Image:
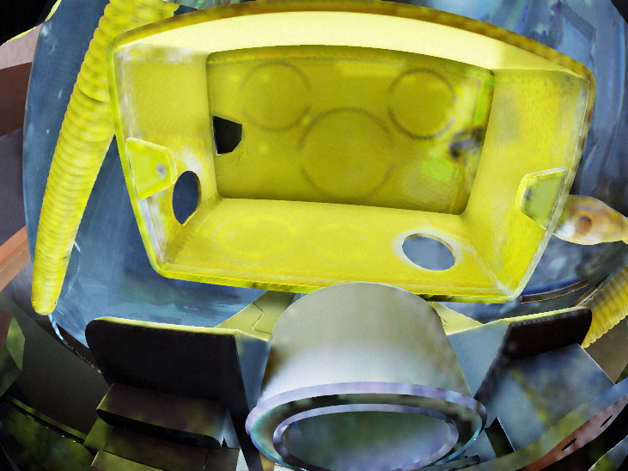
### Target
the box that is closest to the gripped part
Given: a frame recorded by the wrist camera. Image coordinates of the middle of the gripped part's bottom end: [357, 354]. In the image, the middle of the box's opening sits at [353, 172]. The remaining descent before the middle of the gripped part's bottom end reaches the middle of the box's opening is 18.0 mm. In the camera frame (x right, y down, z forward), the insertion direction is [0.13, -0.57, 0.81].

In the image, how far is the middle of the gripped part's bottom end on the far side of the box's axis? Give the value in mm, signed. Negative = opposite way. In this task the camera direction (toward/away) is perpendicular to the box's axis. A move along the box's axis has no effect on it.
33.8

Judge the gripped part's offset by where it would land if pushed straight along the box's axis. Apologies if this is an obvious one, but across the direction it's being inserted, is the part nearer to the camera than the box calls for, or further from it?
further

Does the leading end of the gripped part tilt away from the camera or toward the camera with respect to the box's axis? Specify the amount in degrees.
away, 6.3°

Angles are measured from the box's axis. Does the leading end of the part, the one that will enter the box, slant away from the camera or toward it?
away

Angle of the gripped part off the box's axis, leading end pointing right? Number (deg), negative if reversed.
-0.8

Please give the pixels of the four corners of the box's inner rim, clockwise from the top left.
[111, 48], [590, 80], [515, 297], [160, 269]

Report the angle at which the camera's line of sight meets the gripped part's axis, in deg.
49.7°

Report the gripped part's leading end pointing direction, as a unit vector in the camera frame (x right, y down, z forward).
[0.14, -0.47, 0.87]

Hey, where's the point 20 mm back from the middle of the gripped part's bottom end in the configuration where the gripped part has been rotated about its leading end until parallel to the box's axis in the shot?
[354, 442]

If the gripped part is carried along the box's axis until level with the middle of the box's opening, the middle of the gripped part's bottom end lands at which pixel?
[357, 297]
